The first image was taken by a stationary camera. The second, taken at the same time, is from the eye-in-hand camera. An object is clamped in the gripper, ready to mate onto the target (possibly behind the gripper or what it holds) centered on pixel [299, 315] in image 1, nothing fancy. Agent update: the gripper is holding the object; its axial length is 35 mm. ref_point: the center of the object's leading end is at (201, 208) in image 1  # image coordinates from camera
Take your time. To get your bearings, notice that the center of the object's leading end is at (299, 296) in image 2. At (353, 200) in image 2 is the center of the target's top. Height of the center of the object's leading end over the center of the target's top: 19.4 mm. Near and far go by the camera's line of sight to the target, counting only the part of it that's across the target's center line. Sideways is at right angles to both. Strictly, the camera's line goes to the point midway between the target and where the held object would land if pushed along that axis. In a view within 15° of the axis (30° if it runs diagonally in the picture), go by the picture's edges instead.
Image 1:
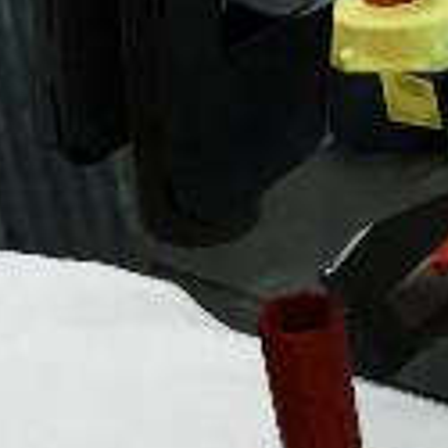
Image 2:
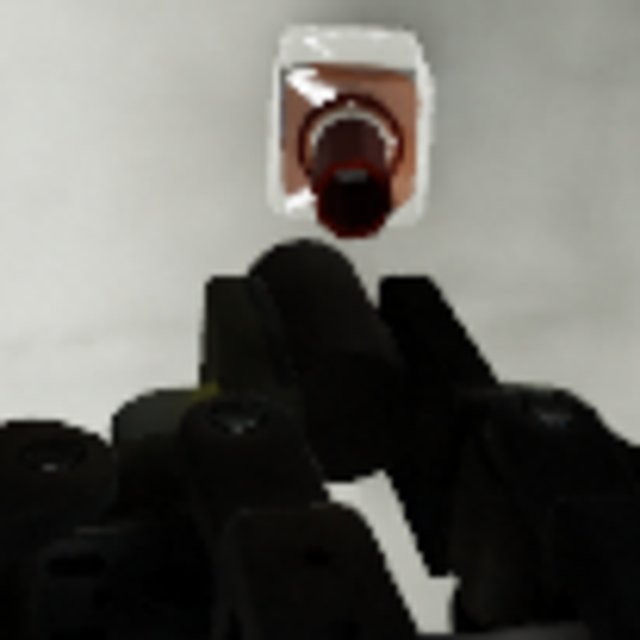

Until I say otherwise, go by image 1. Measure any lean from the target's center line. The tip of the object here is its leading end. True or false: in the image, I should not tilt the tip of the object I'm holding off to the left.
True
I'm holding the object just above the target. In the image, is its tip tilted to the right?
No
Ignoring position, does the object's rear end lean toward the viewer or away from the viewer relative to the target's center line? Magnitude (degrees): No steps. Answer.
10° toward
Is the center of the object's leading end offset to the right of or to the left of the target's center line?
left
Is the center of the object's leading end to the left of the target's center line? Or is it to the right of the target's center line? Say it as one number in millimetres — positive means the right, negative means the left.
-10.8
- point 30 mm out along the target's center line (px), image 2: (356, 267)
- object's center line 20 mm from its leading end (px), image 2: (326, 363)
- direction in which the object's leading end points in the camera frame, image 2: [0.01, -0.36, 0.93]
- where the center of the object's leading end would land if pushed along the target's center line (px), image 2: (302, 251)
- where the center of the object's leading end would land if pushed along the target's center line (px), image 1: (225, 331)
